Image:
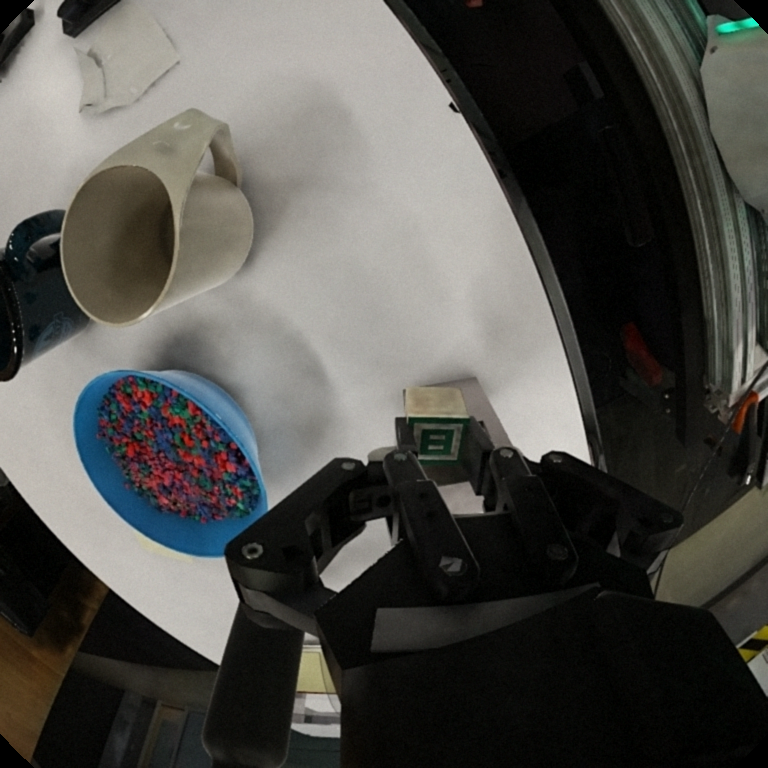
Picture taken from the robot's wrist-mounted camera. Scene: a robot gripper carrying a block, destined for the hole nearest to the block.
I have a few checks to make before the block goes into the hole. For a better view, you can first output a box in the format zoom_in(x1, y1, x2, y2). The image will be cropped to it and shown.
zoom_in(280, 320, 520, 560)
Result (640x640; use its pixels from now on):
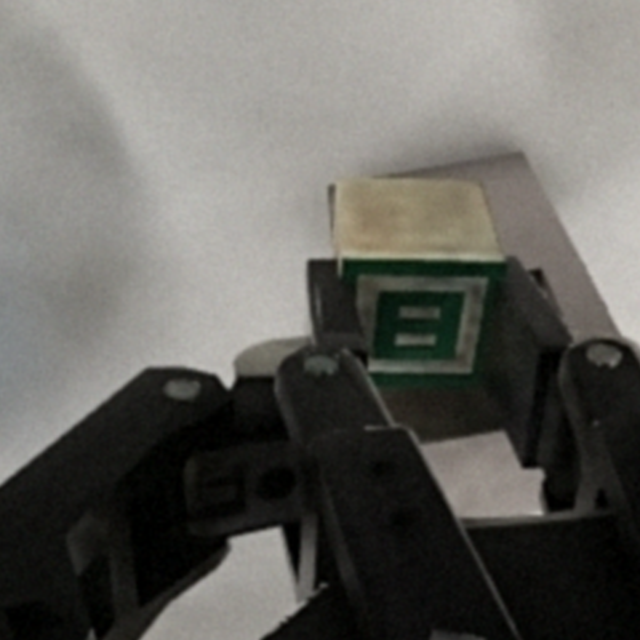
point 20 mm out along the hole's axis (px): (480, 233)
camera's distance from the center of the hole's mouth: 20.0 cm
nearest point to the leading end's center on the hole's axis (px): (486, 291)
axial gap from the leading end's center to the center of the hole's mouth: 6.2 mm
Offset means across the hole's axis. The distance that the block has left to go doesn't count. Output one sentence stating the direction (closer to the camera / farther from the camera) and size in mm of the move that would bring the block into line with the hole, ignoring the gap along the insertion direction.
Move it 12.7 mm farther from the camera.
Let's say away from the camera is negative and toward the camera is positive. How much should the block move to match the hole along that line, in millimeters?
-12.7 mm
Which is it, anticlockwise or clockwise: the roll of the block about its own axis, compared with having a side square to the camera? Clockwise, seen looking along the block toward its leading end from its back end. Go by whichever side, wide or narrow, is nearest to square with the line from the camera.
anticlockwise
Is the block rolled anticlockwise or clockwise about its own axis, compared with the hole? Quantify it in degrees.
clockwise, 1°
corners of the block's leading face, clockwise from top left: (330, 293), (465, 296), (484, 388), (333, 386)
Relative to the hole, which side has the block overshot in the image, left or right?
Left
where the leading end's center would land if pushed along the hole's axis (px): (407, 364)
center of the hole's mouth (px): (489, 316)
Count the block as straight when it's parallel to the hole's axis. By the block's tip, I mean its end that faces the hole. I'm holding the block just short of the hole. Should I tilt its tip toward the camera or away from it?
Toward the camera.
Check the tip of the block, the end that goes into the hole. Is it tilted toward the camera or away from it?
Away from it
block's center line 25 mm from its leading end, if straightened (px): (385, 227)
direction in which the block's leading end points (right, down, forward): [-0.02, 0.87, 0.50]
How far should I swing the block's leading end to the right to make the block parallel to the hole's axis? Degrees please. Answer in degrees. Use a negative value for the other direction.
13
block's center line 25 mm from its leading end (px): (416, 231)
